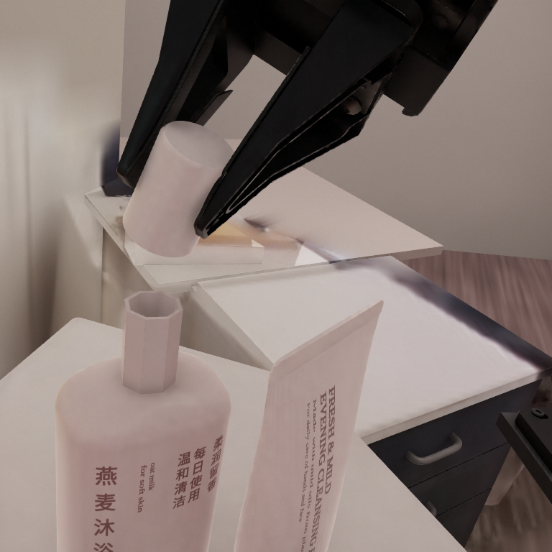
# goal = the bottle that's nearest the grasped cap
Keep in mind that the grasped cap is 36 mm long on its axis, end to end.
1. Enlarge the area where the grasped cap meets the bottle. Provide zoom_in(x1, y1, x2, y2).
zoom_in(70, 90, 360, 380)
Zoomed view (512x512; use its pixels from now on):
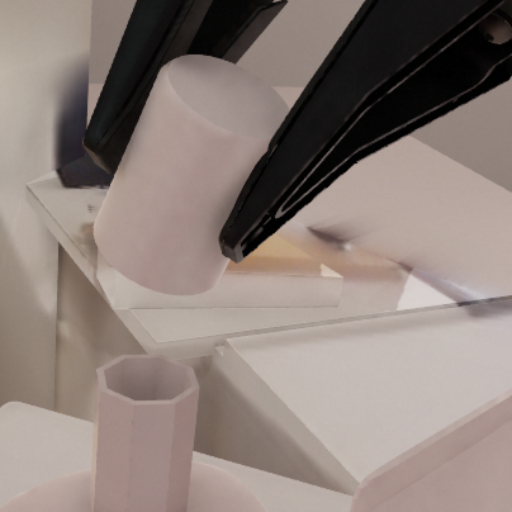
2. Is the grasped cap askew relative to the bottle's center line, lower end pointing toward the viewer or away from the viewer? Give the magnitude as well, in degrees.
away, 16°
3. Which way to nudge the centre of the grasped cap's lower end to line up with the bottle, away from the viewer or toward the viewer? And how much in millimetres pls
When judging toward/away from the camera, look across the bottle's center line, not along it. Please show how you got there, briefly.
Lower end at (159, 247), bottle at (148, 378)
Gap along the axis ≈ 26.5 mm
Pushed straight on, it lands at (150, 366)
Its miss has a component of 12.2 px away from the viewer
Scale that way ≈ 2.49 px/mm
Offset = 12.2 / 2.49 = 4.9 mm
Answer: toward, 4.9 mm
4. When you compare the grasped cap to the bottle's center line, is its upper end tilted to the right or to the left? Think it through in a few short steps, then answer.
Lower end at (159, 247)
30 mm back along its center line: (218, 123)
If it were straight, that would be at (171, 93)
The difference has a component of 47.8 px to the right
At about 5.74 px/mm, that's 47.8 / 5.74 = 8.3 mm
Its upper end leans asin(8.3 / 30) = 16° that way, so its lower end points to the left
Answer: right
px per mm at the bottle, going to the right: 5.1
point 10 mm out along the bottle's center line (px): (151, 334)
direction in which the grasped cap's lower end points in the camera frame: [-0.46, 0.67, 0.58]
